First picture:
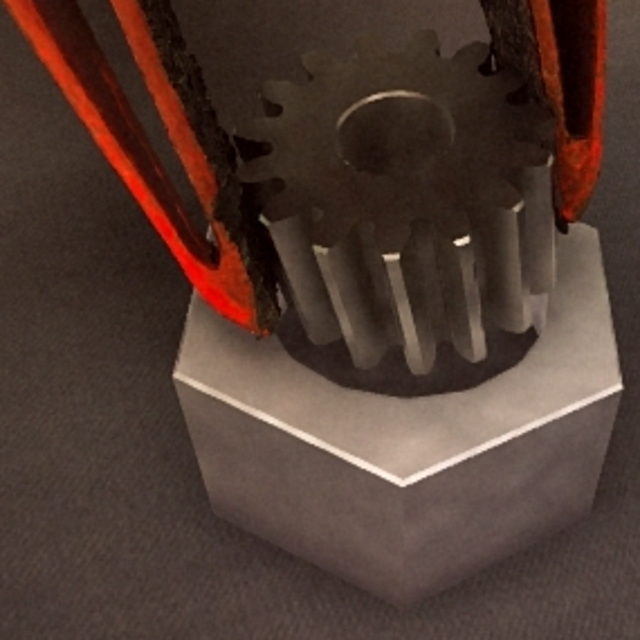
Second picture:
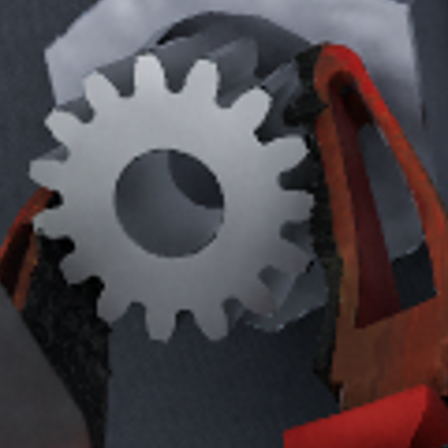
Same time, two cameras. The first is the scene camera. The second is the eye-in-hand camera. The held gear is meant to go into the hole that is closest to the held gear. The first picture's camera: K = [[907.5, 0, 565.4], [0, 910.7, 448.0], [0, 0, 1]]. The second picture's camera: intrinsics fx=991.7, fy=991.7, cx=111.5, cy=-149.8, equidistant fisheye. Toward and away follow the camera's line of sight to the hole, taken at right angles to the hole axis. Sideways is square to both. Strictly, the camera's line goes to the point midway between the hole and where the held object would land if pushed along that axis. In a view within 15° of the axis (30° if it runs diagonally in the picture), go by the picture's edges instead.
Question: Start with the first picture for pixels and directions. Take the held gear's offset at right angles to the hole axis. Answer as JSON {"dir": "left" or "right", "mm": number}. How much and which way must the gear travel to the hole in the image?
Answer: {"dir": "left", "mm": 2}
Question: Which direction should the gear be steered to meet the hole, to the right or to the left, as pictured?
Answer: It should be steered to the left.
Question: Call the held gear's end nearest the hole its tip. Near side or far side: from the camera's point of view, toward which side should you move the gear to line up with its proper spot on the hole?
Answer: Near side
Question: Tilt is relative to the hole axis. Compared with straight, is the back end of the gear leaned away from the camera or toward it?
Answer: Toward the camera
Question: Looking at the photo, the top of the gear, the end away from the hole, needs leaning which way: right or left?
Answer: right
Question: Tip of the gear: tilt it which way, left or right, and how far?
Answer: 8° to the left
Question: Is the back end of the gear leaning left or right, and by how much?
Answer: Left, 8°
